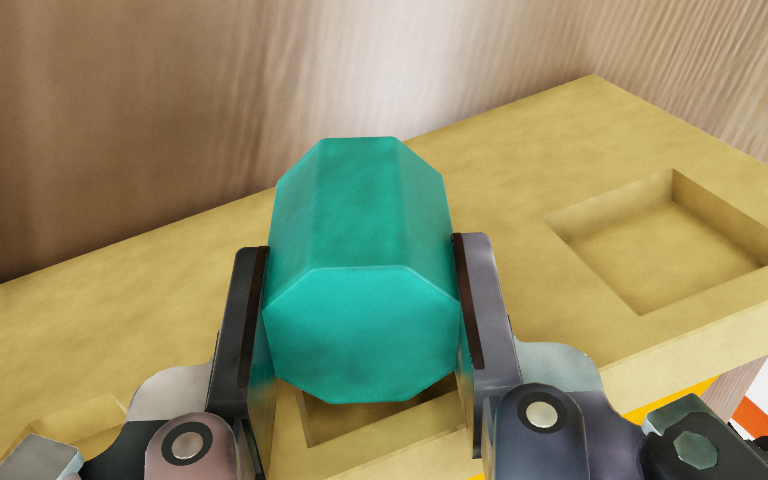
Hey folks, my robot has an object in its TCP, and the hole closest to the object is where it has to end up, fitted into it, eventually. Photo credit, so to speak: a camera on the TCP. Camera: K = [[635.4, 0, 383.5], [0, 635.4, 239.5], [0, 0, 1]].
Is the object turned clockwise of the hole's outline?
Yes.
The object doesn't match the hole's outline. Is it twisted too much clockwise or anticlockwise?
clockwise
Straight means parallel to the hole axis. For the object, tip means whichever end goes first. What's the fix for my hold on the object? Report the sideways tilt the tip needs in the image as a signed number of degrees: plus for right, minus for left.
11°
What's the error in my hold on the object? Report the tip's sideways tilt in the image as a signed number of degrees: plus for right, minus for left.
-11°
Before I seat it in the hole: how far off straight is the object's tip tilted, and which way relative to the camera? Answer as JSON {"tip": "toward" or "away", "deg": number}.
{"tip": "away", "deg": 8}
